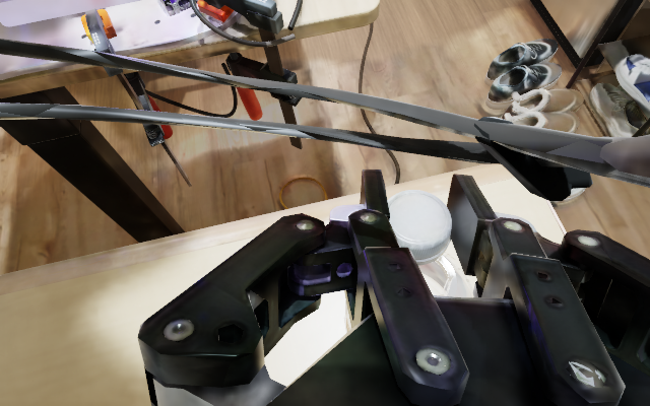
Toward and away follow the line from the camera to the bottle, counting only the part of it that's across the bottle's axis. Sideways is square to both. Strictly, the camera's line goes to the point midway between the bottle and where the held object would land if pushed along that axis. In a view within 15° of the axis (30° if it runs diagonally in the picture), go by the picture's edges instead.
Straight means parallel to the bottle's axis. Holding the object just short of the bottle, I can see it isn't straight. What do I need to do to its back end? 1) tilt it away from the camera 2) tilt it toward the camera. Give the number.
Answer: 2
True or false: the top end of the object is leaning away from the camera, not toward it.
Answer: True
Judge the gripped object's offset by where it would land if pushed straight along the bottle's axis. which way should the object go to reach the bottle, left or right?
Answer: right
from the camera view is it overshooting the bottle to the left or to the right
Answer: to the left
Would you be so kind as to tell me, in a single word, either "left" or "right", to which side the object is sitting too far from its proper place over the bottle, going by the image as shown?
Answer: left
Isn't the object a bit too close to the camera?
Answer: No
